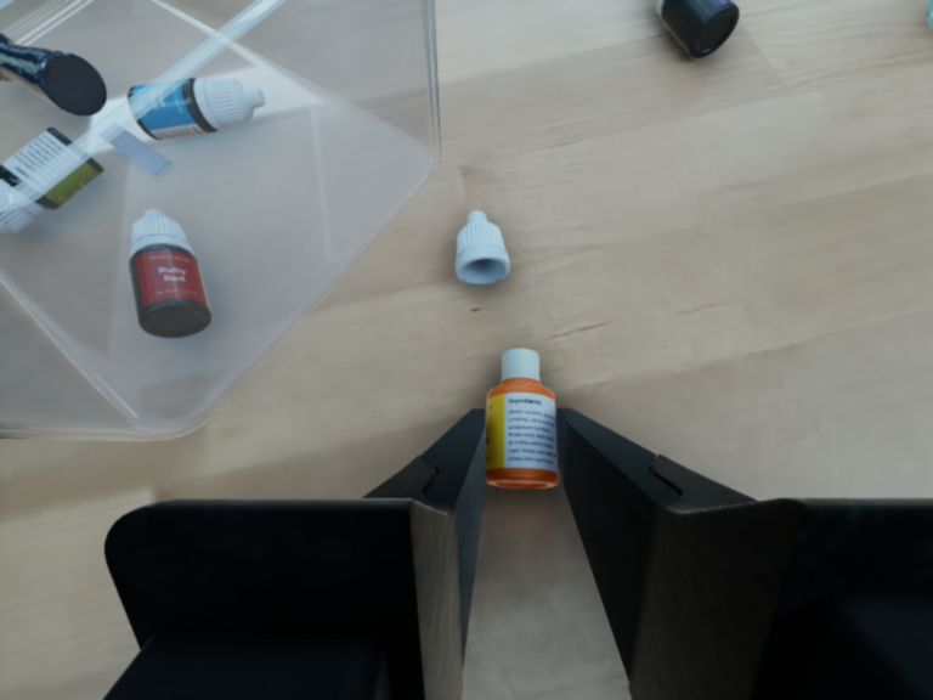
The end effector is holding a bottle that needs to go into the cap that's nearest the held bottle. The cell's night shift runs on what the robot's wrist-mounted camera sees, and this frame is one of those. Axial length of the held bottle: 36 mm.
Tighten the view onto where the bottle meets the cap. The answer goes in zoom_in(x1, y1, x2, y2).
zoom_in(350, 230, 640, 520)
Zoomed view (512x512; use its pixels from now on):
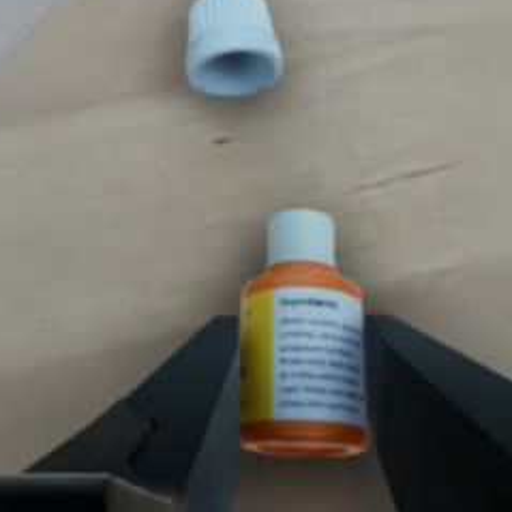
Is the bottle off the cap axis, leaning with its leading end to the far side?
Yes
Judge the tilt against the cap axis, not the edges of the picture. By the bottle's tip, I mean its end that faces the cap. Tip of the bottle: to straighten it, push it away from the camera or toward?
Toward
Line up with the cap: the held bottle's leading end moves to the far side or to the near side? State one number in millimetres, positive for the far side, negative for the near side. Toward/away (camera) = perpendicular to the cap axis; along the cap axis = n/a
-2.1
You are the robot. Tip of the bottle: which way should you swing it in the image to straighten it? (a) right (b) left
b
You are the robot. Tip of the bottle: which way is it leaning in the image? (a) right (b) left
a
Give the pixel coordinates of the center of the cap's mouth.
(235, 74)
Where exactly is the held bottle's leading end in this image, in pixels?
(300, 223)
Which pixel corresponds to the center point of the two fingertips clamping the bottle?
(299, 348)
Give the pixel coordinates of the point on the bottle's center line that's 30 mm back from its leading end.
(301, 407)
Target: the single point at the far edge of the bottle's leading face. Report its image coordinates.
(300, 236)
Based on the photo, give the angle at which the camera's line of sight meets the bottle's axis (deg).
65 degrees
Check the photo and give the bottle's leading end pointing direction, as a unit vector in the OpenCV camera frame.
[0.05, -0.90, 0.43]
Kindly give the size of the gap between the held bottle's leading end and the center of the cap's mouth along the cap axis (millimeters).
28.7 mm
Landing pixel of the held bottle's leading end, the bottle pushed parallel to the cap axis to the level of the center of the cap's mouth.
(278, 74)
